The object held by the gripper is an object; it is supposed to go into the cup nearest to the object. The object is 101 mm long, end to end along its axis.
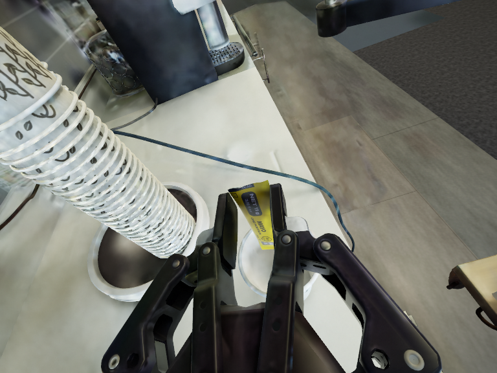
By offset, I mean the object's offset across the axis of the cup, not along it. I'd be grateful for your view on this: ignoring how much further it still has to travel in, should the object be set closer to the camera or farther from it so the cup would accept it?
farther
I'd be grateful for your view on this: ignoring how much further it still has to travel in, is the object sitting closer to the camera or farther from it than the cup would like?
closer
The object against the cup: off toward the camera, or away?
toward the camera
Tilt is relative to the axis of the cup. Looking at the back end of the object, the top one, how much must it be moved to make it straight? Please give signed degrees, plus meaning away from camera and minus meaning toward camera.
-3°
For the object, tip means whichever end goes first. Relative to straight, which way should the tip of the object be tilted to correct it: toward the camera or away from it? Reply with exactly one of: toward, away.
away
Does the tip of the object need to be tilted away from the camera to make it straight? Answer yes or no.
yes
